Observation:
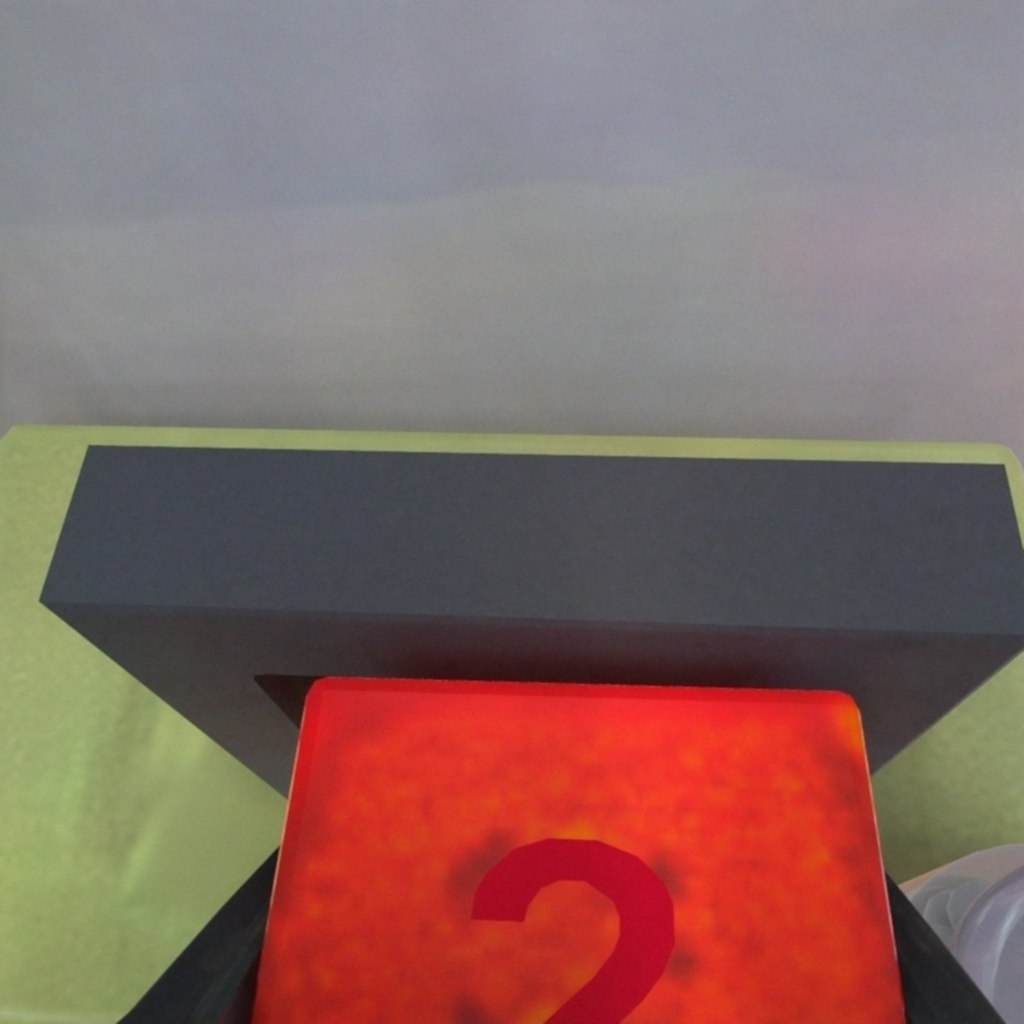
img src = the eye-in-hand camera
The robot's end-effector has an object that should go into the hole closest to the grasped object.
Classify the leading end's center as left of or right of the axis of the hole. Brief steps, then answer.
Leading end at (575, 760), hole at (497, 744)
Gap along the axis ≈ 7.3 mm
Pushed straight in, it lands at (577, 708)
Its miss has a component of 77.9 px right
Scale that way ≈ 6.56 px/mm
Offset = 77.9 / 6.56 = 11.9 mm
=> right
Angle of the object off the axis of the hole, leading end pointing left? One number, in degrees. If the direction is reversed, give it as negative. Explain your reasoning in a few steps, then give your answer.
Leading end at (575, 760)
30 mm back along its center line: (572, 1003)
If it were straight, that would be at (569, 1004)
The difference has a component of 2.4 px right
At about 8.2 px/mm, that's 2.4 / 8.2 = 0.3 mm
Its back end leans asin(0.3 / 30) = 1° that way, so its leading end points left
=> 1
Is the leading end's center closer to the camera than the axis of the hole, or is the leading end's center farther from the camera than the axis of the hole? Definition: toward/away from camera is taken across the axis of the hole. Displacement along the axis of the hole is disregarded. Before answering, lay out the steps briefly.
Leading end at (575, 760), hole at (497, 744)
Gap along the axis ≈ 7.3 mm
Pushed straight in, it lands at (577, 708)
Its miss has a component of 40.7 px closer to the camera
Scale that way ≈ 1.8 px/mm
Offset = 40.7 / 1.8 = 22.6 mm
=> closer
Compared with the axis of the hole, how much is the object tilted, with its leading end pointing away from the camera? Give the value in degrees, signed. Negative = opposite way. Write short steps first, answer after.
If it were straight, the object would be seen about 76° from end-on
It's seen about 73° from end-on
Its back end leans 76 - 73 = 3° closer to the camera, so its leading end points farther from the camera
=> 3
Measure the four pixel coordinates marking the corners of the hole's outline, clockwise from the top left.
(247, 673), (722, 692), (675, 796), (345, 780)
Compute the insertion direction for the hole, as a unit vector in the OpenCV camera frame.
[0.06, -0.88, 0.47]
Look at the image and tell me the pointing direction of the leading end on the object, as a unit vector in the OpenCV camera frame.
[0.05, -0.85, 0.53]
